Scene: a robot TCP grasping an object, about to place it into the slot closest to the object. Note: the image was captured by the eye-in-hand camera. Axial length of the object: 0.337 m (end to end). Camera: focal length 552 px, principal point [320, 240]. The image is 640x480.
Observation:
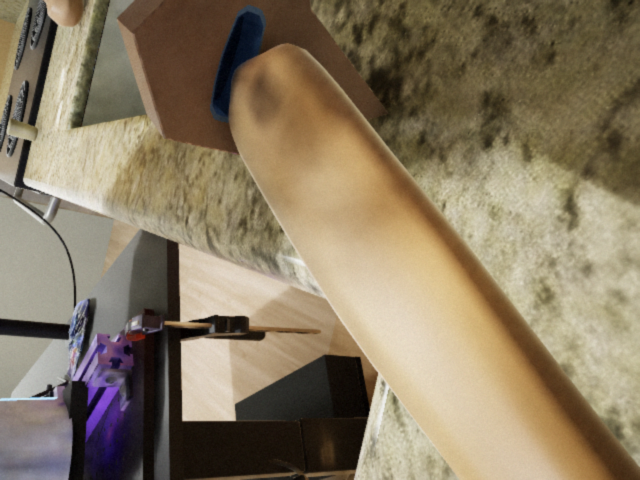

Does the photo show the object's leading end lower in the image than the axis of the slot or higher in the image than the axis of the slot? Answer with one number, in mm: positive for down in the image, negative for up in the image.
4.4
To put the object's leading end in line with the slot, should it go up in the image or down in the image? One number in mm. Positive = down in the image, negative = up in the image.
-4.4
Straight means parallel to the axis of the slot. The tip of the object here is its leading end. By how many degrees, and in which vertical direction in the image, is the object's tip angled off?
4° up
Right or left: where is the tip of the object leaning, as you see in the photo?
right
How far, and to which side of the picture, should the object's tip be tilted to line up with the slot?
7° to the left
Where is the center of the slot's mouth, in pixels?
[237, 66]
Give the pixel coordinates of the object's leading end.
[245, 80]
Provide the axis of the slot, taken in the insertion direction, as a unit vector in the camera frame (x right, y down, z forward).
[-0.44, -0.46, 0.77]
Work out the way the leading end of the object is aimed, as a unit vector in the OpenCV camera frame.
[-0.33, -0.55, 0.77]
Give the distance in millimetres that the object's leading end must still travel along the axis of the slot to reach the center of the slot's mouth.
1.3 mm
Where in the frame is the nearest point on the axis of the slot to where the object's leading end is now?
[238, 66]
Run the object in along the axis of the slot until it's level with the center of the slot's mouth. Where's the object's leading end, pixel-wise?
[244, 79]
